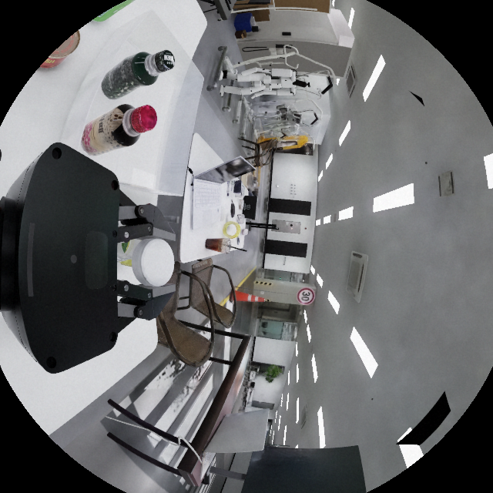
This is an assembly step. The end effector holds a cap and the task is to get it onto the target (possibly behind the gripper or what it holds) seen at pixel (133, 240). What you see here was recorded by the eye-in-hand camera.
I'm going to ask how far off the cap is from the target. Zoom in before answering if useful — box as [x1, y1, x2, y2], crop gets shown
[60, 200, 190, 330]
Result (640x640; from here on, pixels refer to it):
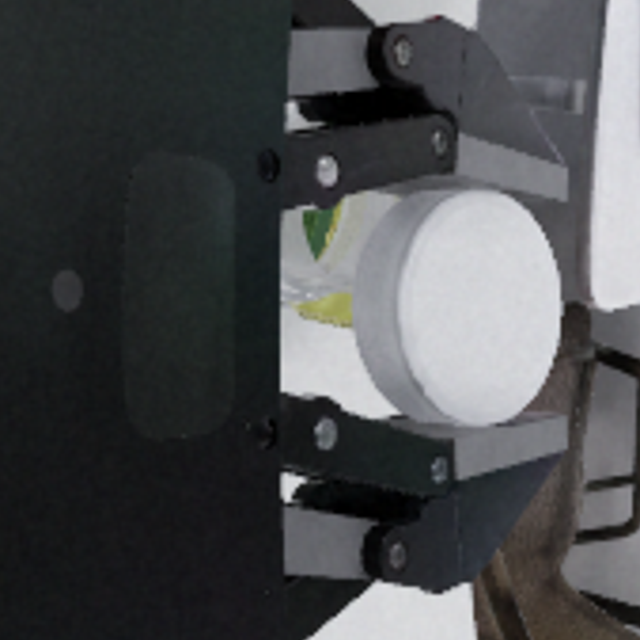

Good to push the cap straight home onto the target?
No. Tilt the cap's tail end 7° toward the bottom of the picture and 9° further from the camera, pivoting on its leading end. Shift the cap 16 mm toward the top of the picture and 3 mm further from the camera. Then slide it straight on.
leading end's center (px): (440, 306)
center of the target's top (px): (363, 200)
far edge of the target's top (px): (421, 214)
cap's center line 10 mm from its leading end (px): (480, 307)
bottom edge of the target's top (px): (349, 295)
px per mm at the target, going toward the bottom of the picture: 5.4
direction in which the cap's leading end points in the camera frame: [-0.95, 0.04, 0.32]
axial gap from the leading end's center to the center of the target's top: 26 mm
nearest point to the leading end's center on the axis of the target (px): (463, 214)
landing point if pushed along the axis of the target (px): (340, 286)
